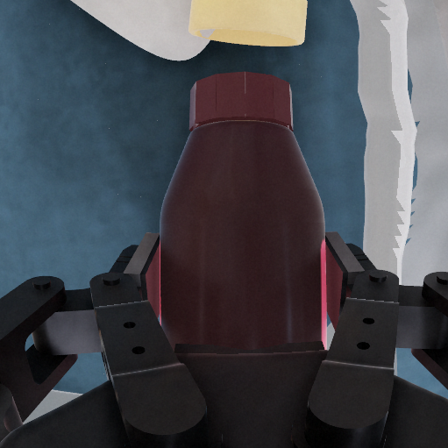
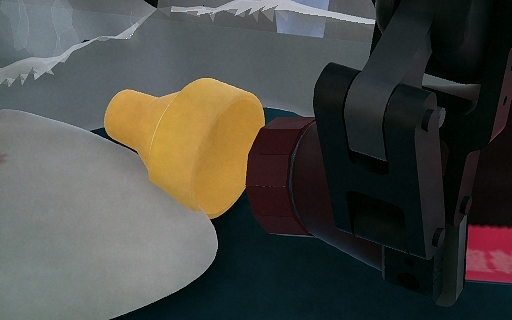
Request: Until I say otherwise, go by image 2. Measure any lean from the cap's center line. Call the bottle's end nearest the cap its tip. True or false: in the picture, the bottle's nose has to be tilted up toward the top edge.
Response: True
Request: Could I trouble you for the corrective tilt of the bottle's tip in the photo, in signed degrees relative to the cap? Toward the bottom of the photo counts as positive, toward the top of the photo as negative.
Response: -16°
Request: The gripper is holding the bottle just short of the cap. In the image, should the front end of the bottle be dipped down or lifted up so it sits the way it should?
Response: up
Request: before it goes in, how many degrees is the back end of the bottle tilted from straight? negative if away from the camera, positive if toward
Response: +13°
